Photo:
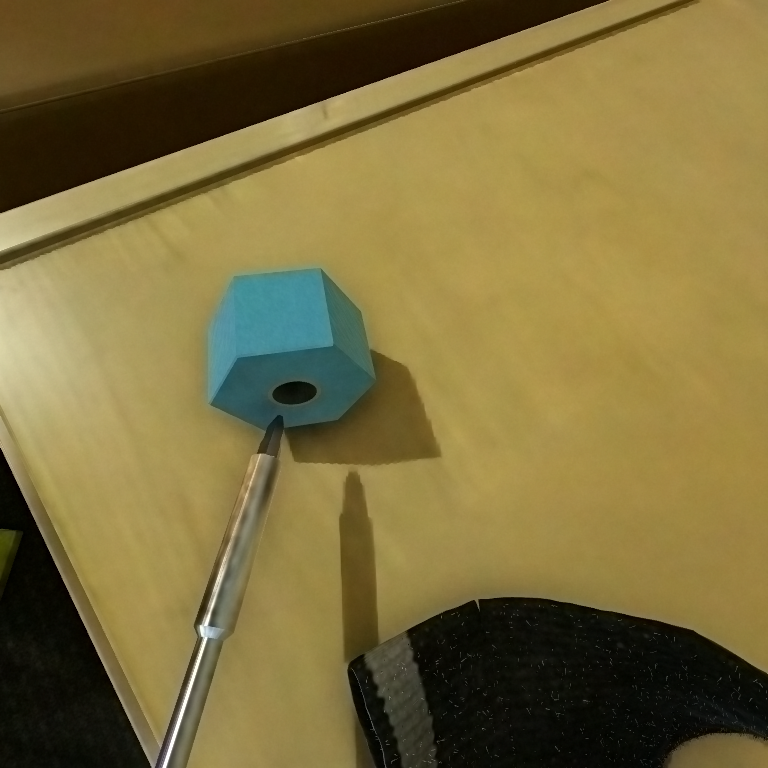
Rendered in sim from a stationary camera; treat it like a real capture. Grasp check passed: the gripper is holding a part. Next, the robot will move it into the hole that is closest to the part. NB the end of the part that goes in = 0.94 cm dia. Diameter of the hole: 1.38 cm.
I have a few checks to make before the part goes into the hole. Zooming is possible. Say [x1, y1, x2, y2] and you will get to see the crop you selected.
[200, 340, 380, 520]
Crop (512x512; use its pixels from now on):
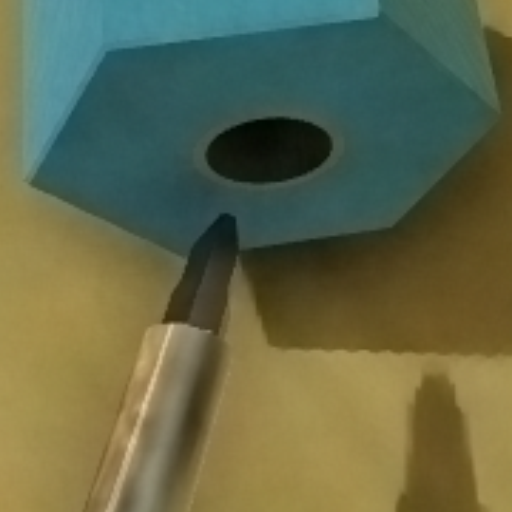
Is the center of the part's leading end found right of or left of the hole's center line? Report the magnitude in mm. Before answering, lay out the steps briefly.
Leading end at (228, 218), hole at (269, 151)
Gap along the axis ≈ 5.8 mm
Pushed straight in, it lands at (224, 172)
Its miss has a component of 47.2 px left
Scale that way ≈ 9.18 px/mm
Offset = 47.2 / 9.18 = 5.1 mm
Answer: 5.1 mm left
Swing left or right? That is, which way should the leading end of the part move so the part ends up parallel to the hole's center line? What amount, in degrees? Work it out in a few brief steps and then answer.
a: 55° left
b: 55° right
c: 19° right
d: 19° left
Leading end at (228, 218)
30 mm back along its center line: (147, 479)
If it were straight, that would be at (252, 485)
The difference has a component of 104.1 px left
At about 10.68 px/mm, that's 104.1 / 10.68 = 9.7 mm
Its rear end leans asin(9.7 / 30) = 19° that way, so its leading end points right
Answer: d
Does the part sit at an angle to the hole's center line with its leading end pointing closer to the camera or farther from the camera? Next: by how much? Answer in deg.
3° farther
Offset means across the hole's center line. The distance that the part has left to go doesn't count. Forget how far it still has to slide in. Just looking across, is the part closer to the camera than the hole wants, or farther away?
farther away
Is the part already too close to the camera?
No
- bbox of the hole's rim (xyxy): [205, 117, 332, 183]
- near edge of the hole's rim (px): (267, 118)
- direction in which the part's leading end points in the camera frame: [0.13, -0.79, 0.59]
